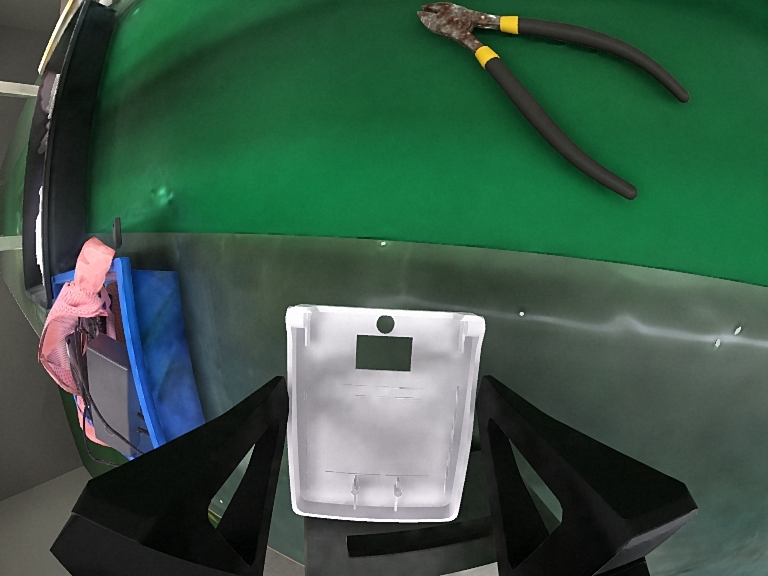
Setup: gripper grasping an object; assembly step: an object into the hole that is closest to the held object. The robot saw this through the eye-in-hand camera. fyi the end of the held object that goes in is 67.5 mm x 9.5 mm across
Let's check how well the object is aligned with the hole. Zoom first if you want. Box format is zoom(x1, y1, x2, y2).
zoom(180, 186, 570, 576)
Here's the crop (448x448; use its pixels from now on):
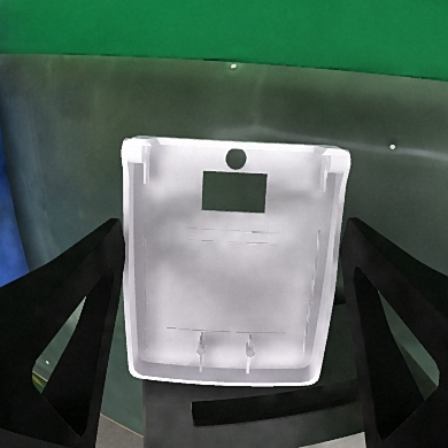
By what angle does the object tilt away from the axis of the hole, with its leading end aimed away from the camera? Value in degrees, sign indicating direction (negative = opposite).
-6
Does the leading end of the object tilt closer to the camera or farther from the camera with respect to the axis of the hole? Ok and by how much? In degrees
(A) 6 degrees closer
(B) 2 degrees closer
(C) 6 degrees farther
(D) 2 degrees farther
A
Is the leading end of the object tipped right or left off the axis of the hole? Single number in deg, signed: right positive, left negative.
1
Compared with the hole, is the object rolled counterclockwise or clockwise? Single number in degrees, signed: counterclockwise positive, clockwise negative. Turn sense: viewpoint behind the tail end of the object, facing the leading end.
-10
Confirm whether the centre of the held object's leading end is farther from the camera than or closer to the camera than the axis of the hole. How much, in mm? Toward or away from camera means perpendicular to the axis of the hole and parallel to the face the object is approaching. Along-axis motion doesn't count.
Farther, 4.9 mm
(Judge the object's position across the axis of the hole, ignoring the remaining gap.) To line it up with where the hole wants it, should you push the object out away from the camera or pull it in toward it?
Pull in
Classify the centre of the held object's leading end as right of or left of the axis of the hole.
Left
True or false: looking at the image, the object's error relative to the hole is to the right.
False
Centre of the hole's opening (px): (290, 403)
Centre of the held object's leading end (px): (223, 377)
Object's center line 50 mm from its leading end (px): (230, 258)
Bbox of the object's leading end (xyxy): [131, 362, 315, 385]
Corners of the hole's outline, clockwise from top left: (190, 401), (369, 375), (382, 394), (193, 426)
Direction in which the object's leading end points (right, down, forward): [-0.05, 1.00, 0.06]
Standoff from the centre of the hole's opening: 5.0 mm
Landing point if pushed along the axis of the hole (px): (223, 386)
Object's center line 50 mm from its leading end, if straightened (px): (231, 266)
